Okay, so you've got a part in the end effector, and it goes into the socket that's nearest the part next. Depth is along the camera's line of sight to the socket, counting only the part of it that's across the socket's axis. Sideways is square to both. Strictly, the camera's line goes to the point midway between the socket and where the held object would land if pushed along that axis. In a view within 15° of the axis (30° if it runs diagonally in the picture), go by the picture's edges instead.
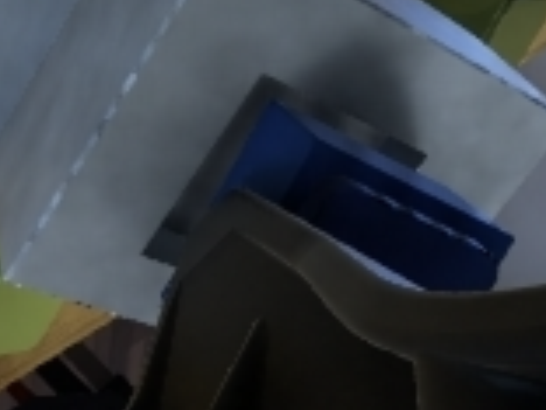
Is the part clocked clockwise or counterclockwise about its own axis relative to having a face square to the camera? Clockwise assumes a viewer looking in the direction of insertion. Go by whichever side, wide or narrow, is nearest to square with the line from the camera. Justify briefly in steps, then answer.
Across its leading end, its midline runs from (254, 335) to (364, 144)
Square to the camera, that would run from (222, 313) to (394, 170)
So it's rolled about 23° counterclockwise
Final answer: counterclockwise

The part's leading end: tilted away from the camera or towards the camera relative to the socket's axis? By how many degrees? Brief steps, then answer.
Leading end at (308, 241)
10 mm back along its center line: (332, 270)
If it were straight, that would be at (335, 285)
The difference has a component of 12.3 px towards the camera
At about 5.3 px/mm, that's 12.3 / 5.3 = 2.3 mm
Its rear end leans asin(2.3 / 10) = 13° that way, so its leading end points away from the camera
Final answer: away, 13 degrees

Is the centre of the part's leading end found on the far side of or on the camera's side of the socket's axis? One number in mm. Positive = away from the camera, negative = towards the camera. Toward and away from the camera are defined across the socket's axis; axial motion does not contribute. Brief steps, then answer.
Leading end at (308, 241), socket at (288, 203)
Gap along the axis ≈ 8.8 mm
Pushed straight in, it lands at (288, 207)
Its miss has a component of 2.9 px away from the camera
Scale that way ≈ 5.09 px/mm
Offset = 2.9 / 5.09 = 0.6 mm
Final answer: 0.6

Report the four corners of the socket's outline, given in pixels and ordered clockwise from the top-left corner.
(262, 72), (428, 154), (309, 313), (139, 255)

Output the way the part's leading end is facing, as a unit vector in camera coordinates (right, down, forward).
[-0.27, -0.30, 0.92]

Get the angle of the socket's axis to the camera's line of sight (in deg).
40 degrees
